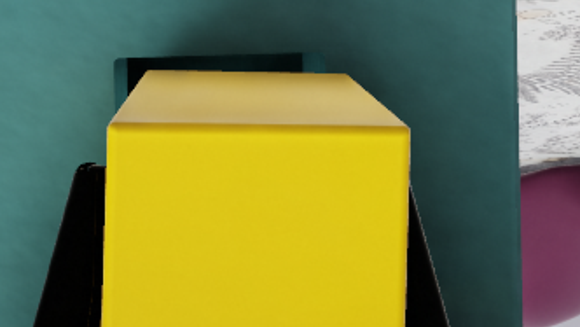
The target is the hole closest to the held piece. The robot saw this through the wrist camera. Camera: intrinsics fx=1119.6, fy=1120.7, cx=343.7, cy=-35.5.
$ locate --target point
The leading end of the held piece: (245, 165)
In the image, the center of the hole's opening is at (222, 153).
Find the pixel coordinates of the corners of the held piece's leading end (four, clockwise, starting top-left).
(145, 69), (348, 73), (342, 259), (140, 259)
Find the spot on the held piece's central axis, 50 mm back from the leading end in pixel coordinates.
(257, 267)
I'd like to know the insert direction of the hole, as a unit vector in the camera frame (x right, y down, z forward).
[-0.14, 0.01, 0.99]
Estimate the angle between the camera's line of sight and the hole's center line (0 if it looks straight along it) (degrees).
9 degrees
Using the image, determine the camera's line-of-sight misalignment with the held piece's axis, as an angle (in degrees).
10 degrees
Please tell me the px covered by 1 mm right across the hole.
7.6
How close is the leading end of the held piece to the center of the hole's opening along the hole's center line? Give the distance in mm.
Can't tell exactly when looking along the axis: about 0 to 3 mm. A look from the side would help.
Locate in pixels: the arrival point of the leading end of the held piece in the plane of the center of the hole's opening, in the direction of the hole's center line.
(244, 163)
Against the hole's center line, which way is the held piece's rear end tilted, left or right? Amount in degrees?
left, 2 degrees
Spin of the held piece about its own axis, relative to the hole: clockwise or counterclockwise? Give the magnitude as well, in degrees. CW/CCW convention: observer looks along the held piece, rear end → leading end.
clockwise, 3 degrees
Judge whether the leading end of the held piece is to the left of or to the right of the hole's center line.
right
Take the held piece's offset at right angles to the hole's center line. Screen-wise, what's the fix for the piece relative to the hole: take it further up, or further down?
Take it further up on the screen.
